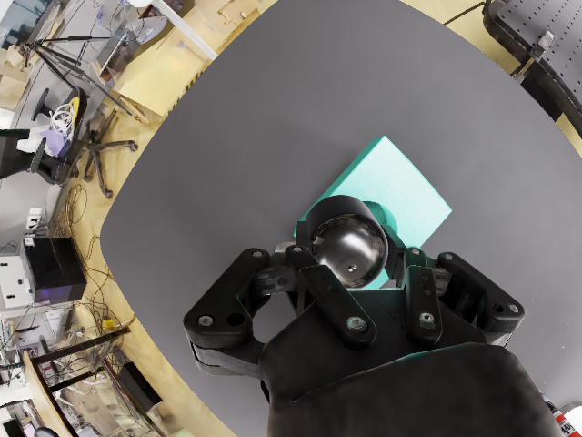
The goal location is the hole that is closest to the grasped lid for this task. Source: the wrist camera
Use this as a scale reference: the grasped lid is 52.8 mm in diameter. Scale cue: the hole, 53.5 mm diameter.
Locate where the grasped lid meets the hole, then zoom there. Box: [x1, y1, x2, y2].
[210, 130, 420, 340]
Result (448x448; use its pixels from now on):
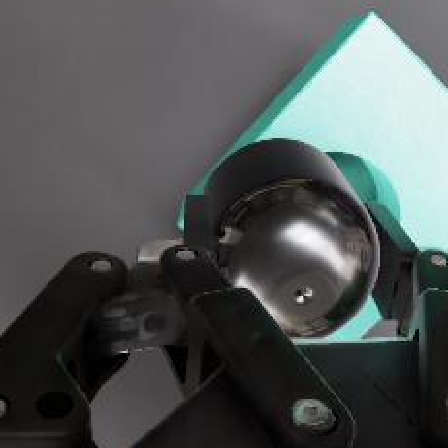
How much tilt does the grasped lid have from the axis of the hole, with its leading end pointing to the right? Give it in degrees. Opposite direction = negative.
-3
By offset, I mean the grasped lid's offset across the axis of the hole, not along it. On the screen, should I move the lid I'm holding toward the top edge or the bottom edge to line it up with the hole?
bottom
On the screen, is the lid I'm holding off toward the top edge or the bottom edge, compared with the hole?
top
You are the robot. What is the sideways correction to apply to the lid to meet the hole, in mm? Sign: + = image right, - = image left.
+22 mm
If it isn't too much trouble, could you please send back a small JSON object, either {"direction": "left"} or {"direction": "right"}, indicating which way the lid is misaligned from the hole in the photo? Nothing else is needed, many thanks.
{"direction": "left"}
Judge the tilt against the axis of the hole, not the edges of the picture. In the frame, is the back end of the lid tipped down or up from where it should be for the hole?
down
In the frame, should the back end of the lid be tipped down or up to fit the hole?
up
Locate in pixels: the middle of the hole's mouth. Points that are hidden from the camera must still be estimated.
(331, 225)
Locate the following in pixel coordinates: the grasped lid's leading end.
(275, 211)
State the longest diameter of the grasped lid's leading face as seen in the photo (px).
151 px
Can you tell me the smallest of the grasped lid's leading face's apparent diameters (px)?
136 px
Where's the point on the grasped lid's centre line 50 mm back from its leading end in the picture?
(301, 290)
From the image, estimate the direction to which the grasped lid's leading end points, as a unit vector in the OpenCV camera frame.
[0.03, -0.38, 0.93]
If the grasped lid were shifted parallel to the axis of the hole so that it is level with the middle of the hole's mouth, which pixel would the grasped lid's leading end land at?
(273, 207)
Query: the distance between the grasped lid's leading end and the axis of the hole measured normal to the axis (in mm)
22 mm
